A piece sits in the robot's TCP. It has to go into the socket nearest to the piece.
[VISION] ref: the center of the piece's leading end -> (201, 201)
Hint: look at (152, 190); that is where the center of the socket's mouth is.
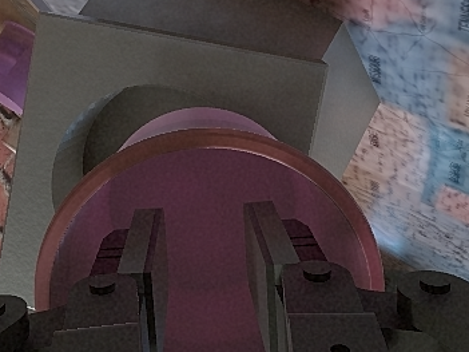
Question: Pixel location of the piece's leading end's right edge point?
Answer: (299, 200)
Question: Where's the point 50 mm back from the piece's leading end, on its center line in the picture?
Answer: (208, 294)
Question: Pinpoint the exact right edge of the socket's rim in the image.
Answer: (259, 195)
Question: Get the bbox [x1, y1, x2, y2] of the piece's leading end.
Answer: [104, 107, 299, 291]
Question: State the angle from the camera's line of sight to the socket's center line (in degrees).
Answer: 18°
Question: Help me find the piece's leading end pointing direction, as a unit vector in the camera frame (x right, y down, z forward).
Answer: [0.01, -0.17, 0.99]
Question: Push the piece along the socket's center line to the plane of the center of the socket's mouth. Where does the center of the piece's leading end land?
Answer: (206, 191)
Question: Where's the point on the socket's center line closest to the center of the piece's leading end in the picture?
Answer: (143, 201)
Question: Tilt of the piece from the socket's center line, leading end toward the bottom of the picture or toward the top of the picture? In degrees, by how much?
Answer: Up, 7°
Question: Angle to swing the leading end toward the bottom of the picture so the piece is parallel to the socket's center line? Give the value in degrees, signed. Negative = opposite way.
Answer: 7
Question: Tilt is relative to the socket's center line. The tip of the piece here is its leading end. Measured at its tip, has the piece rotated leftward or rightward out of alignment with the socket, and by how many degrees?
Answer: Leftward, 9°
